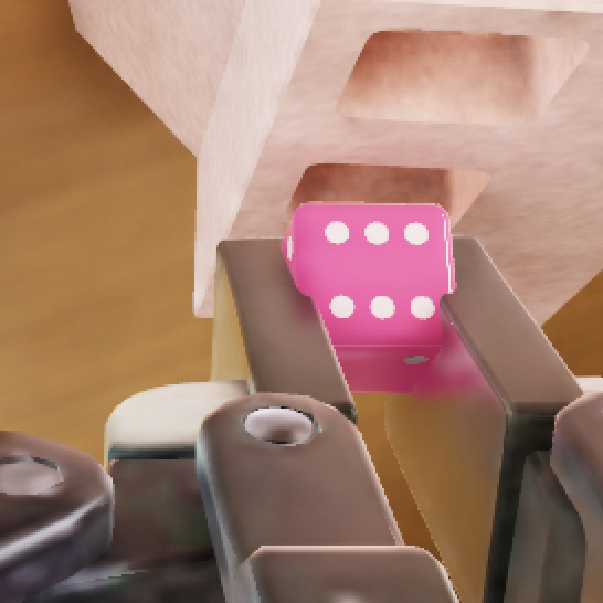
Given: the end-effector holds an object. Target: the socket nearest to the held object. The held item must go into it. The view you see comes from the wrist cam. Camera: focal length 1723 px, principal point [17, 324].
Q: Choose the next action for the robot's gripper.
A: Swing the object's tail end 4° left and 4° away from the camera, pivoting on its leading end. Move the object 2 mm right and 8 mm away from the camera. Then slide it straight in.
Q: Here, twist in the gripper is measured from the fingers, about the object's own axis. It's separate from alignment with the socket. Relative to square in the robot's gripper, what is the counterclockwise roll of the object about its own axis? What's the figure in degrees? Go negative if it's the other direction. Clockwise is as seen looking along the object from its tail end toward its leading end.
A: -2
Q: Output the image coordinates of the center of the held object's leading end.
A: [356, 228]
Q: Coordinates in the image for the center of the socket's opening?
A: [382, 199]
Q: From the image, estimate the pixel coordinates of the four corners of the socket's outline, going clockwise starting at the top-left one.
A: [308, 161], [496, 171], [448, 234], [278, 224]
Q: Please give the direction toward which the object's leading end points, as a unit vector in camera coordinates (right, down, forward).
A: [0.00, -0.94, 0.35]
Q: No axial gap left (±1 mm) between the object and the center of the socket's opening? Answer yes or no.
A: No
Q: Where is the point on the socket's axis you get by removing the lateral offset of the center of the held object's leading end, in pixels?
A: [382, 255]
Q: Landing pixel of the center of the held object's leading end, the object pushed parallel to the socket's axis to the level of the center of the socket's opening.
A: [356, 170]
